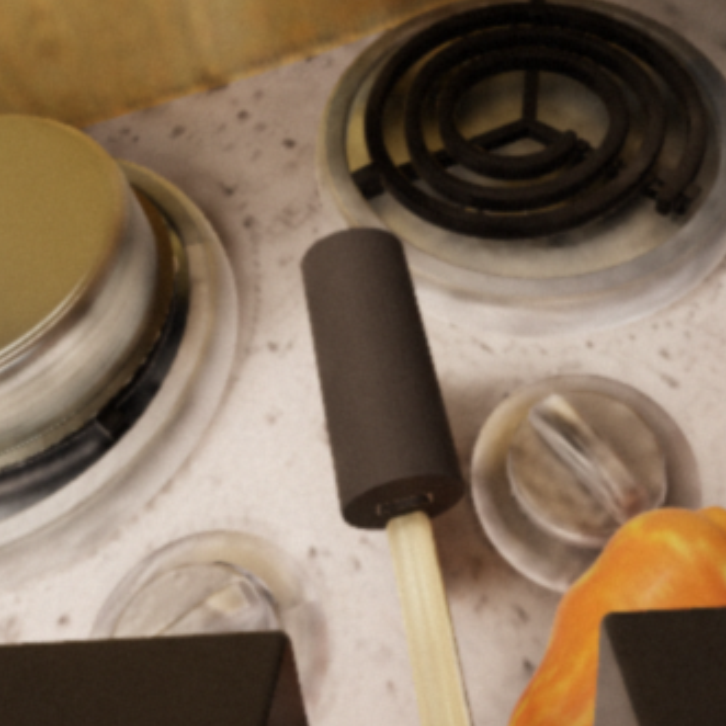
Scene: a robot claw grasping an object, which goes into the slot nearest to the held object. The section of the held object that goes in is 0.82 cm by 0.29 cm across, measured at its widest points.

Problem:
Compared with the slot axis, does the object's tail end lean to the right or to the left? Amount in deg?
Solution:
Left, 1°

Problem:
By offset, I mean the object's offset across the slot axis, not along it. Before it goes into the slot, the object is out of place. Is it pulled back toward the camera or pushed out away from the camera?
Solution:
Pushed out
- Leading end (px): [407, 517]
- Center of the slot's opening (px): [404, 503]
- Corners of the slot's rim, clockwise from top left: [378, 505], [428, 493], [429, 501], [380, 513]
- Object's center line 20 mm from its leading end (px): [429, 633]
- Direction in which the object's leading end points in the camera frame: [-0.20, -0.74, 0.65]

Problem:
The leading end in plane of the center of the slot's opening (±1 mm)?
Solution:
Yes
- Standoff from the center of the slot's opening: 1 mm
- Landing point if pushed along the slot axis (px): [406, 513]
